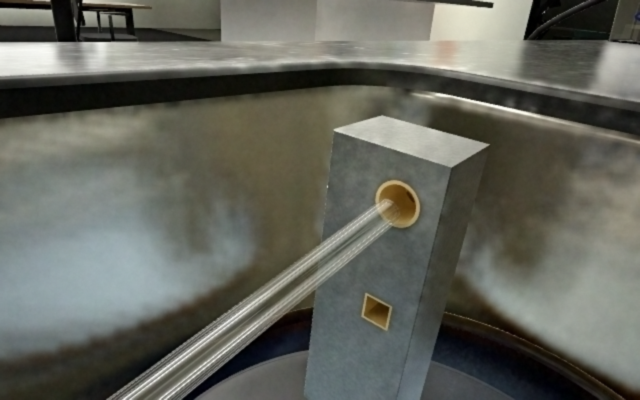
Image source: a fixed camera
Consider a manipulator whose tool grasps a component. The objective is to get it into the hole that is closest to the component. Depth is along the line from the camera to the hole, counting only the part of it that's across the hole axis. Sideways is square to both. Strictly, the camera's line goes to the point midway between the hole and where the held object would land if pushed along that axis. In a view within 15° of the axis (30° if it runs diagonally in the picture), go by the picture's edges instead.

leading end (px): (388,210)
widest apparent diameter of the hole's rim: 42 px
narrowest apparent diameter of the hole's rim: 35 px
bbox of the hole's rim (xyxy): [378, 184, 416, 223]
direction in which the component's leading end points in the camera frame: [0.65, -0.40, 0.65]
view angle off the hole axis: 34°
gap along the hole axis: 0.7 mm
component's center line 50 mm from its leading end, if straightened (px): (267,285)
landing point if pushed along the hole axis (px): (390,210)

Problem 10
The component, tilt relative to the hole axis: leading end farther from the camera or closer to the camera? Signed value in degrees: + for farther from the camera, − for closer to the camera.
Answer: -8

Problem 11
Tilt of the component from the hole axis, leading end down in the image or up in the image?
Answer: up

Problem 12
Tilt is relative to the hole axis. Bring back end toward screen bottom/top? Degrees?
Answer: Toward screen top, 4°

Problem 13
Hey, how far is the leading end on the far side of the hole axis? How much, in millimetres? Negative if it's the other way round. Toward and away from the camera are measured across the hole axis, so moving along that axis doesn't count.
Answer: 3.1

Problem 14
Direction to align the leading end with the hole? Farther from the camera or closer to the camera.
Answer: closer
